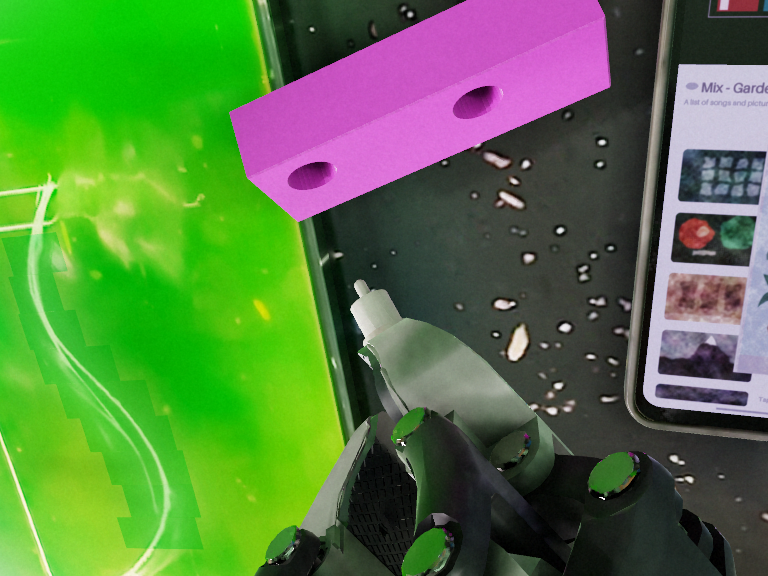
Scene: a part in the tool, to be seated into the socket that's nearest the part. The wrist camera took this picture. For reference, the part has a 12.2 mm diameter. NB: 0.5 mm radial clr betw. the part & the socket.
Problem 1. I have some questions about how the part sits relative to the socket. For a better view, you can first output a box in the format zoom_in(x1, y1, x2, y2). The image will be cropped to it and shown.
zoom_in(240, 110, 510, 380)
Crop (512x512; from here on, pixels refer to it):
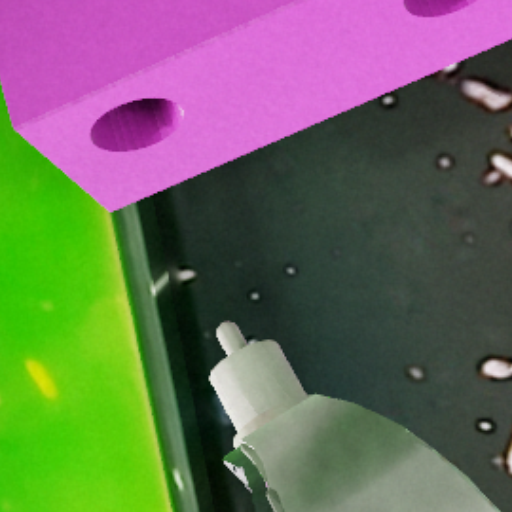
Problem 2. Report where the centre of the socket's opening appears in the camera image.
[136, 125]
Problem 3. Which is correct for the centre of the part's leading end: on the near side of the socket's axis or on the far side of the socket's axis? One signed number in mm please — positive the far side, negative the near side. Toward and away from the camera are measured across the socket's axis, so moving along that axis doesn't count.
-1
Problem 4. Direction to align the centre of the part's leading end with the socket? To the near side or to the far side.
far side
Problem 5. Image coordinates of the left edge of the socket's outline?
[90, 139]
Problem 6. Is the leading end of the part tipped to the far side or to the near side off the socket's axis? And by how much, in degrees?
0°
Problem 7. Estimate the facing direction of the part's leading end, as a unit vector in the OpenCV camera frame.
[-0.45, -0.82, 0.35]
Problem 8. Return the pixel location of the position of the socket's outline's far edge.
[144, 147]
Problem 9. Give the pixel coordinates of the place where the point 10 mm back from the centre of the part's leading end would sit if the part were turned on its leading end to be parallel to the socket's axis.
[244, 393]
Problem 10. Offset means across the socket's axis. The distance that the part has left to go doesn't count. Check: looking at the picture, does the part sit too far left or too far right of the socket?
Too far right
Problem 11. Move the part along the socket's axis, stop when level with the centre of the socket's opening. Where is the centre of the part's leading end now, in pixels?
[157, 115]
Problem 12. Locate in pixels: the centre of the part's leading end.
[222, 323]
